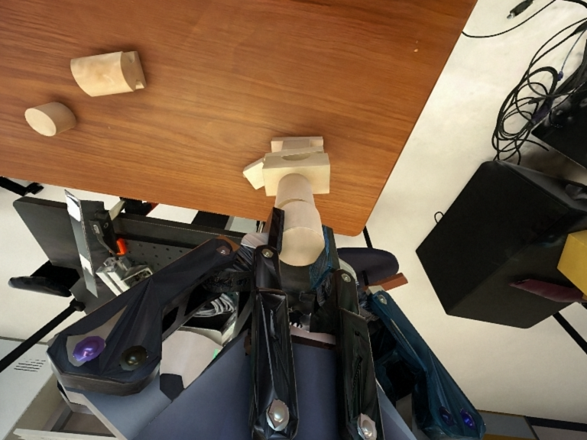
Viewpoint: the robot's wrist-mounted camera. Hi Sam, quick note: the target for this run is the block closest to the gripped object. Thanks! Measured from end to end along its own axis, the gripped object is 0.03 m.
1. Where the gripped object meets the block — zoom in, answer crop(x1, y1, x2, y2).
crop(260, 170, 380, 290)
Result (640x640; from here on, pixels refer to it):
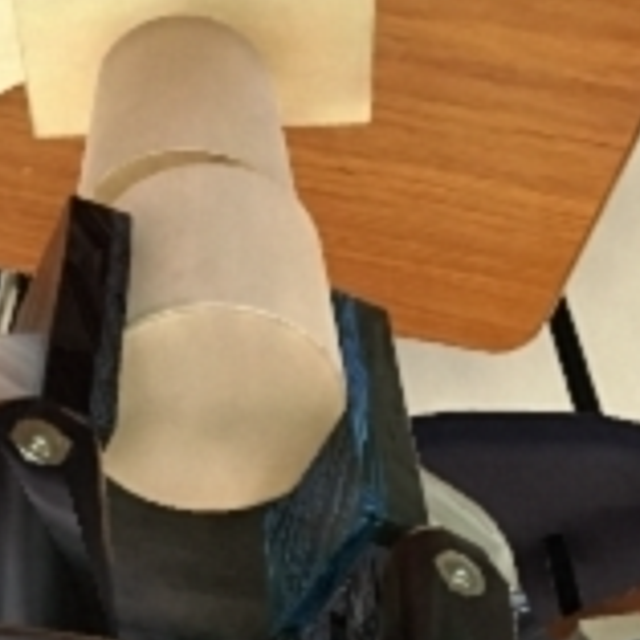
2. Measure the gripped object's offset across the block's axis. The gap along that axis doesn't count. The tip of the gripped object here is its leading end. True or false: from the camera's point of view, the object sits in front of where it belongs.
True
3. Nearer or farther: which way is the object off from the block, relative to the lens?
Nearer
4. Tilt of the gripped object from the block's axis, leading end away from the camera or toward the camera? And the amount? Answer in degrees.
away, 5°
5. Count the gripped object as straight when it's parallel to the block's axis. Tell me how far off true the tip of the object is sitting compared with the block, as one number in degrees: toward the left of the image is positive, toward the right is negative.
2°
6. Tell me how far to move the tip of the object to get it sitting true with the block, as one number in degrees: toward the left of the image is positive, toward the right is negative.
-2°
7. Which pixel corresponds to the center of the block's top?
[187, 248]
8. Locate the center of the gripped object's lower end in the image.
[205, 261]
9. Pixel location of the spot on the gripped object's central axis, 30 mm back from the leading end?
[210, 417]
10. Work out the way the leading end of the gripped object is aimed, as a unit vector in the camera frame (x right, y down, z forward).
[0.00, -0.55, 0.84]
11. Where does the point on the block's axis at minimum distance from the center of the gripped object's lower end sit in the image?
[184, 294]
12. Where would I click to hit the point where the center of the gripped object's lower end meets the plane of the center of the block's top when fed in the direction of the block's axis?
[207, 215]
